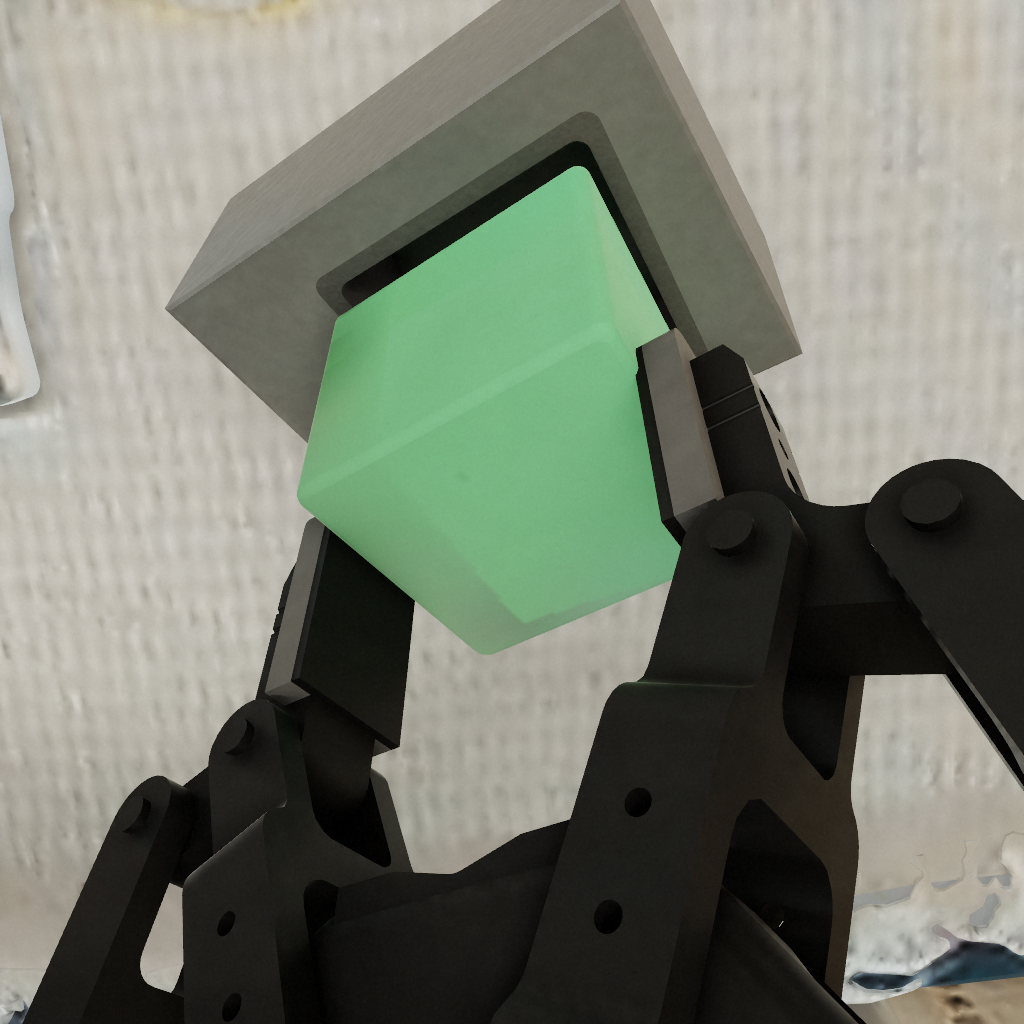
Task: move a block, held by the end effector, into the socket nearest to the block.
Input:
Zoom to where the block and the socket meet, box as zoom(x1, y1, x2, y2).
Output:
zoom(150, 40, 780, 670)
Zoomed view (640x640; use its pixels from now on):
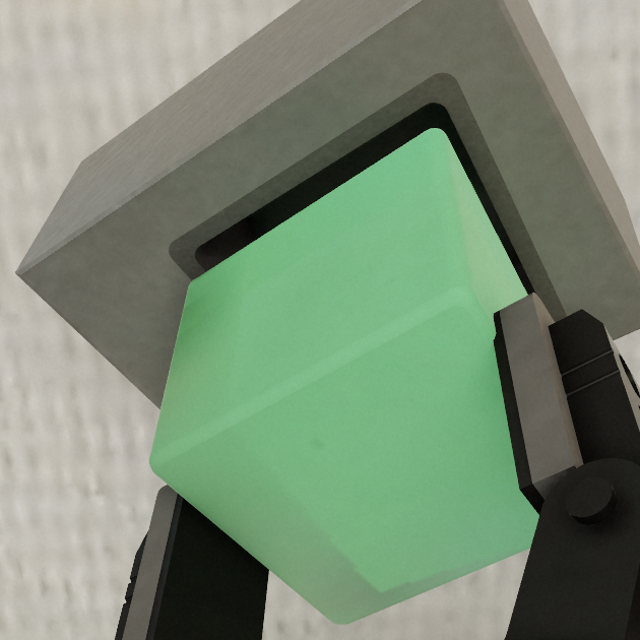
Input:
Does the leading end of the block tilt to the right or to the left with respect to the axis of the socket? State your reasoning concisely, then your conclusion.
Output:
Leading end at (381, 308)
50 mm back along its center line: (386, 492)
If it were straight, that would be at (370, 492)
The difference has a component of 16.4 px to the right
At about 6.35 px/mm, that's 16.4 / 6.35 = 2.6 mm
Its back end leans asin(2.6 / 50) = 3° that way, so its leading end points to the left
=> Left
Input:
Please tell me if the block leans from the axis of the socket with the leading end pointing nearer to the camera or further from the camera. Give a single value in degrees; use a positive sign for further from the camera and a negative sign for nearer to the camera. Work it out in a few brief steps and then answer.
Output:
If it were straight, the block would be seen about 35° from end-on
It's seen about 35° from end-on
Its back end leans 35 - 35 = 0°
=> 0
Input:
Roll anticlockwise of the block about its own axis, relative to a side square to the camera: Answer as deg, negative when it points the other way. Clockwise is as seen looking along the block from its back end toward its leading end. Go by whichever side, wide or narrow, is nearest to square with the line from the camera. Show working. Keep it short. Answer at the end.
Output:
Across its leading end, its midline runs from (268, 372) to (509, 236)
Square to the camera, that would run from (238, 313) to (525, 304)
So it's rolled about 32° anticlockwise
=> 32
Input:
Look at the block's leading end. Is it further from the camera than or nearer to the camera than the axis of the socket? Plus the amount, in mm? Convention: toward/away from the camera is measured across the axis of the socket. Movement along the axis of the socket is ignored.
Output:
0.2 mm nearer
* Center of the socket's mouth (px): (382, 285)
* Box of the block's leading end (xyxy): [182, 119, 568, 447]
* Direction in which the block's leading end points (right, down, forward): [-0.01, -0.71, 0.70]
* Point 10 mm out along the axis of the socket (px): (380, 313)
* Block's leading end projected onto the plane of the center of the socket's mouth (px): (382, 284)
